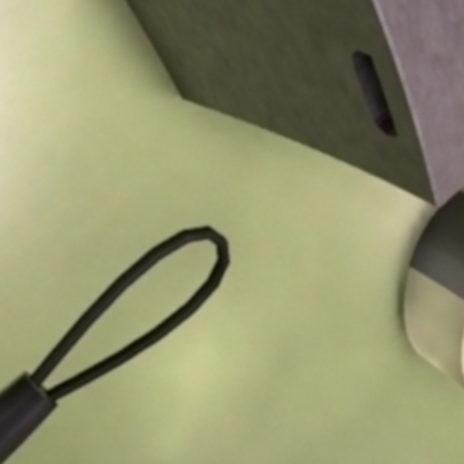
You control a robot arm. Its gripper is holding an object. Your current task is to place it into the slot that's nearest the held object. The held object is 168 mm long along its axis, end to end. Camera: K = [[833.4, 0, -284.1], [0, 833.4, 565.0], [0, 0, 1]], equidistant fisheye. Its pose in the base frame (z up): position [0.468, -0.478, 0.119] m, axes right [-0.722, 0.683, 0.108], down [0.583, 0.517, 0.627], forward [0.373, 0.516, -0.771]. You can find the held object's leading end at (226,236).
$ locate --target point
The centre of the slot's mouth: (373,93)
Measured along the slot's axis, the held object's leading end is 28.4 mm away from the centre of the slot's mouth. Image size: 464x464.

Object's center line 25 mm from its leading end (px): (43,387)
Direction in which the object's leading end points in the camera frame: [0.65, -0.55, -0.52]
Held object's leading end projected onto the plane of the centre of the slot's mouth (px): (396,94)
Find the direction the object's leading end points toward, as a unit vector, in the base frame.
[-0.99, -0.11, 0.12]
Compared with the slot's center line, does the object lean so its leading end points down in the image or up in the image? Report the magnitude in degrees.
Up, 1°
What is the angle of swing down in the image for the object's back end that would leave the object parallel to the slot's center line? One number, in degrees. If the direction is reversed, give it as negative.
-1
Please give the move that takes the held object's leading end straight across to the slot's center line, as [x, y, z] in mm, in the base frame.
[0.0, 1.0, -3.9]
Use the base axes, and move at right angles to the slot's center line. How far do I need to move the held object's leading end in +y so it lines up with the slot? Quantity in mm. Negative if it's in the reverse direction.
+1.0
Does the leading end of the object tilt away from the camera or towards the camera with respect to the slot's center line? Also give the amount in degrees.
Towards, 10°
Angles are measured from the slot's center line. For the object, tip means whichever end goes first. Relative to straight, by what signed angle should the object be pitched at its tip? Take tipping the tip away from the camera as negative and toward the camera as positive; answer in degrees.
-10°
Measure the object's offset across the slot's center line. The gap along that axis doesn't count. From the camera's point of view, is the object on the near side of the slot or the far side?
The near side.
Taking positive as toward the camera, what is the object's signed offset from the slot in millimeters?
+3.7 mm
